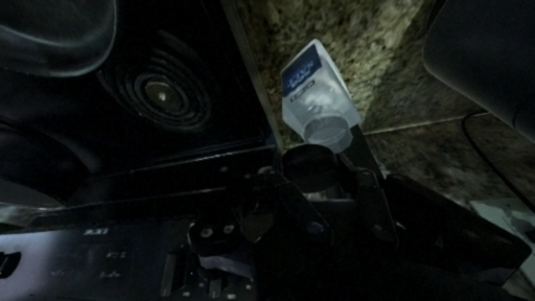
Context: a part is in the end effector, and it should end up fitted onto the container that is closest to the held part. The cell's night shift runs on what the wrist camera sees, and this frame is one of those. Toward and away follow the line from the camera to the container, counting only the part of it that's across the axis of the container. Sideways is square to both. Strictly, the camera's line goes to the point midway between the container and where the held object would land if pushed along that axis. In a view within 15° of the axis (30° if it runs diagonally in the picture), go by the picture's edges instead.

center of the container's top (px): (328, 142)
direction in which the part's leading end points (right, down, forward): [0.05, -0.74, 0.68]
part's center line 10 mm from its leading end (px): (308, 171)
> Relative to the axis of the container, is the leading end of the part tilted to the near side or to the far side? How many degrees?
4 deg to the far side
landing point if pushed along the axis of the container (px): (304, 142)
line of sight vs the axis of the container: 51 deg
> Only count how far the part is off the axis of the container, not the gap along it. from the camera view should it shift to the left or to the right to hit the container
to the right
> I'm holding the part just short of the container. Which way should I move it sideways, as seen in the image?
Right.
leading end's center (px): (307, 163)
